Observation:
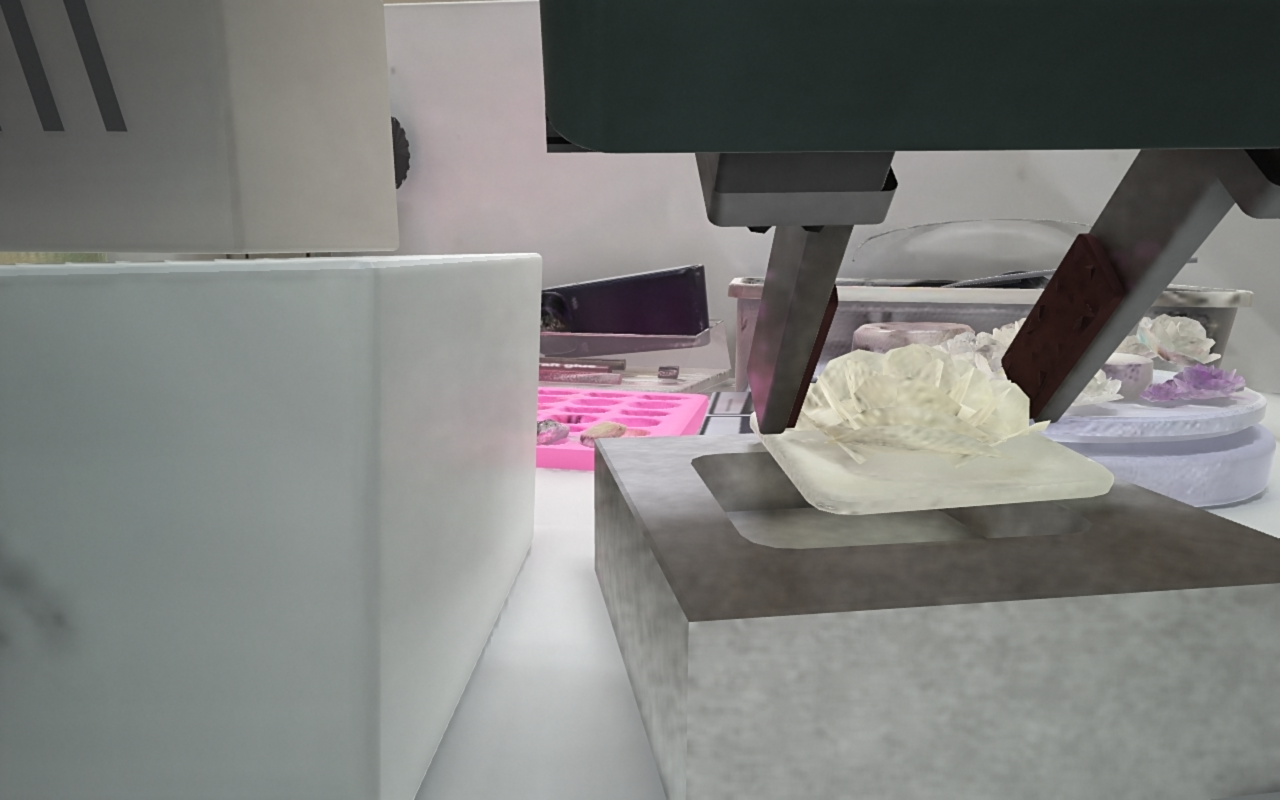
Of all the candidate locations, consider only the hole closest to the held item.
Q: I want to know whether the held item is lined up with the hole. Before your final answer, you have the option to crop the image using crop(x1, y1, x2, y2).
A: crop(610, 130, 1280, 800)
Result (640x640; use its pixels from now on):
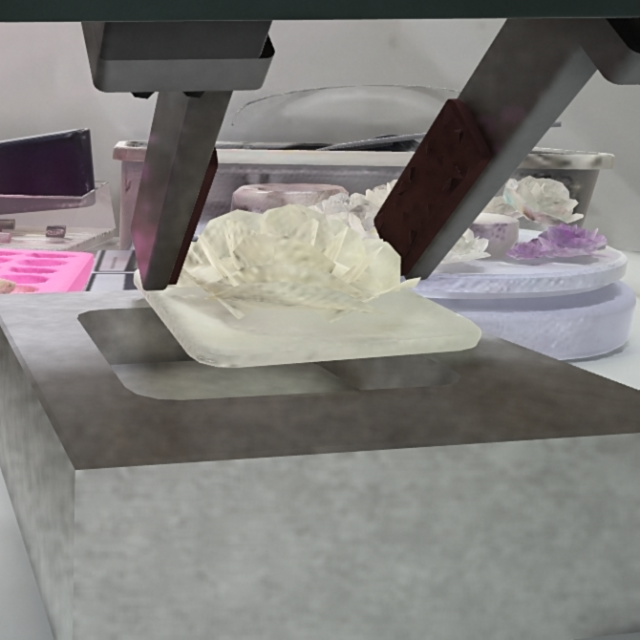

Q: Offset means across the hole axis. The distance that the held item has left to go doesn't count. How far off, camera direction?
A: 17 mm too far from the camera.

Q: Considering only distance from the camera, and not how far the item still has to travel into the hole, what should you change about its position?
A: Move it closer to the camera

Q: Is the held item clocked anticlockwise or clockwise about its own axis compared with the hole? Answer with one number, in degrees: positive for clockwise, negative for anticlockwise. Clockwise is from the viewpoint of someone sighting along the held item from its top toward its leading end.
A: +1

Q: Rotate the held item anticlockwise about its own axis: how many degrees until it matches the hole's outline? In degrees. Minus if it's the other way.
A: +1

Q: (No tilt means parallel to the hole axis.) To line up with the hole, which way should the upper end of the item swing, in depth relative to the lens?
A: Away from the lens

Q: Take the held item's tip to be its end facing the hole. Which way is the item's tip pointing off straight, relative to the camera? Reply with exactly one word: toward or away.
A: away

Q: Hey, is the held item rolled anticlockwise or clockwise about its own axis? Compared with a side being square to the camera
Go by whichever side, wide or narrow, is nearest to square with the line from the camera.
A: Anticlockwise
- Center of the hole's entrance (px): [239, 341]
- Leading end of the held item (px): [281, 309]
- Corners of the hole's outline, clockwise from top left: [59, 309], [305, 301], [483, 383], [138, 402]
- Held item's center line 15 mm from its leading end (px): [286, 246]
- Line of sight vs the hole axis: 75 degrees
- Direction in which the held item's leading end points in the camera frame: [0.01, 0.96, 0.26]
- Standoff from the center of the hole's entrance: 4 mm
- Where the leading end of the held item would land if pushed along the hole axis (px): [280, 324]
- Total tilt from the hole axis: 5 degrees
